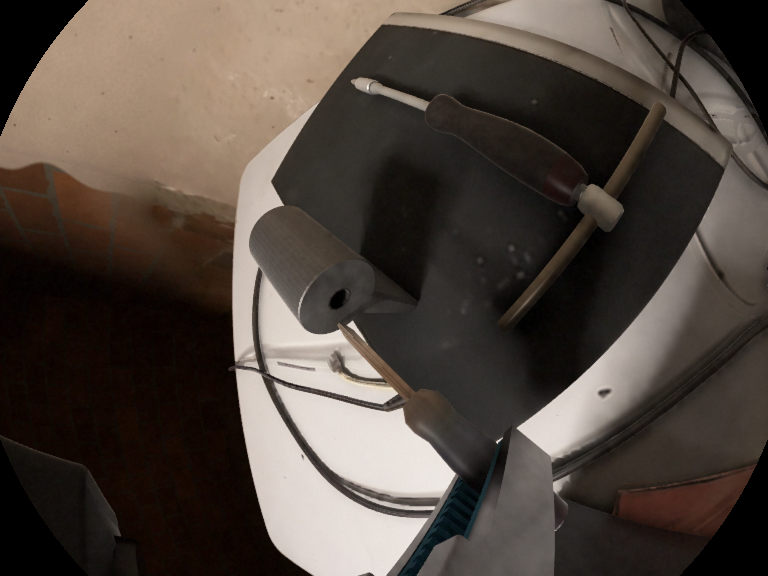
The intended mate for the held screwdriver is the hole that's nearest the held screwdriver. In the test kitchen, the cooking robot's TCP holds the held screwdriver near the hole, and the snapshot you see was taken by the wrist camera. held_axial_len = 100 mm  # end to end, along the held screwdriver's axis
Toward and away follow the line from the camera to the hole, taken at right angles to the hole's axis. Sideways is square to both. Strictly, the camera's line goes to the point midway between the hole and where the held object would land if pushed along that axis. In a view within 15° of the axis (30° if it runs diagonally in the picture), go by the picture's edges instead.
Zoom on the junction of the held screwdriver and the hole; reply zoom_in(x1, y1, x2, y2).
zoom_in(280, 260, 420, 400)
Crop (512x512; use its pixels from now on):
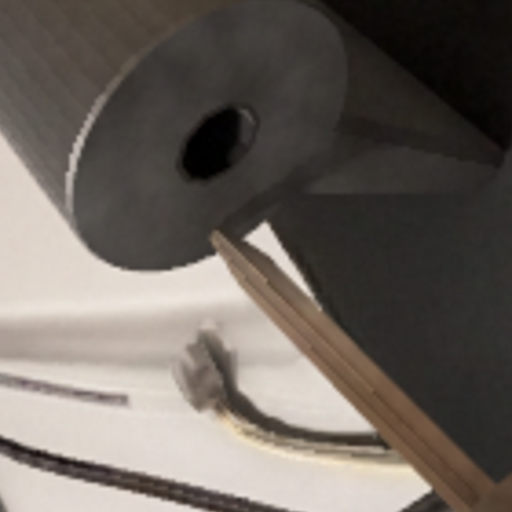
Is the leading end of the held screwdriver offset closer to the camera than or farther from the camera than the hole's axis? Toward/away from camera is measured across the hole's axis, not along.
farther
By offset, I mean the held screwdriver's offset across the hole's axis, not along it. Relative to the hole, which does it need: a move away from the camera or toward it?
toward
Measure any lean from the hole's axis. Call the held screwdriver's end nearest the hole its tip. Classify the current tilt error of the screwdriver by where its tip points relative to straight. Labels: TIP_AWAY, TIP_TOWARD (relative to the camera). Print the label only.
TIP_TOWARD
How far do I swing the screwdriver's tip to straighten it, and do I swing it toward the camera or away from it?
6°, away from the camera
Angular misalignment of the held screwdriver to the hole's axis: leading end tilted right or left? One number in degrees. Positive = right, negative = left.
-1
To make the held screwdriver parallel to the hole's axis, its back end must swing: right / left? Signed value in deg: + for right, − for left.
-1
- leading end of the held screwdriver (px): (215, 230)
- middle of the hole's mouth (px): (218, 144)
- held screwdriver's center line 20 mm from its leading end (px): (355, 375)
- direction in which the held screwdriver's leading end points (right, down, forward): [-0.68, -0.59, 0.44]
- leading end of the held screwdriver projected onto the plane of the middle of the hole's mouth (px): (214, 229)
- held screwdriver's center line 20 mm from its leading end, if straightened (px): (347, 371)
